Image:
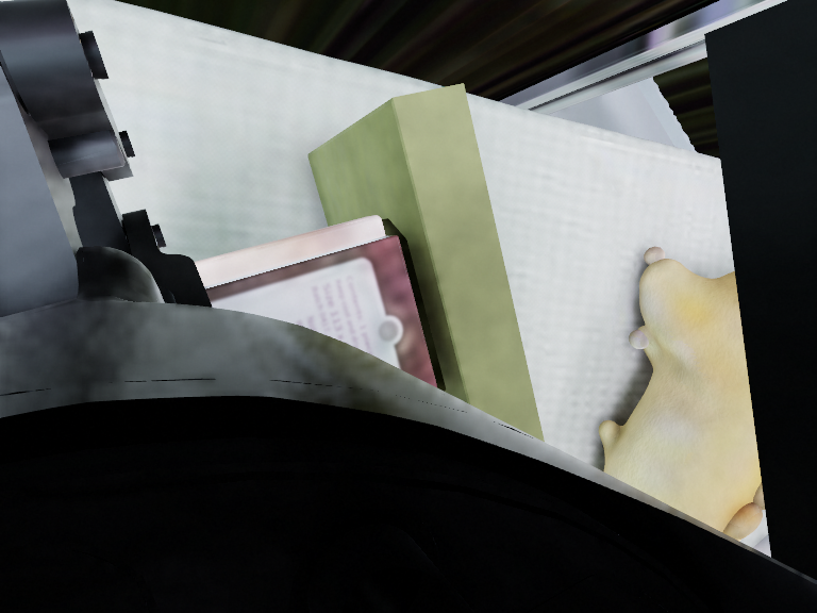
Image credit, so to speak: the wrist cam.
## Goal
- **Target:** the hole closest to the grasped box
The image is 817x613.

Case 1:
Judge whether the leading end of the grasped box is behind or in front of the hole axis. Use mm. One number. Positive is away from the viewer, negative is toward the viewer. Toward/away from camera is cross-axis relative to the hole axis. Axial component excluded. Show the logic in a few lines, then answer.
Leading end at [406, 315], hole at [413, 313]
Gap along the axis ≈ 7.7 mm
Pushed straight in, it lands at [426, 307]
Its miss has a component of 14.4 px toward the viewer
Scale that way ≈ 1.09 px/mm
Offset = 14.4 / 1.09 = 13.2 mm
=> -13.2
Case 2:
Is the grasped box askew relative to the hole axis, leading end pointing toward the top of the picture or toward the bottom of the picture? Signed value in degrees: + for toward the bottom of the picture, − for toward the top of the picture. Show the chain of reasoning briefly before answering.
Leading end at [406, 315]
20 mm back along its center line: [352, 334]
If it were straight, that would be at [352, 335]
The difference has a component of 0.4 px toward the top of the picture
At about 3.13 px/mm, that's 0.4 / 3.13 = 0.1 mm
Its back end leans asin(0.1 / 20) = 0° that way
=> 0
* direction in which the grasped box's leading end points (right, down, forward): [0.87, -0.31, 0.38]
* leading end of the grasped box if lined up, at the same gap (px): [394, 320]
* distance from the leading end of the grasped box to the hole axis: 13.2 mm
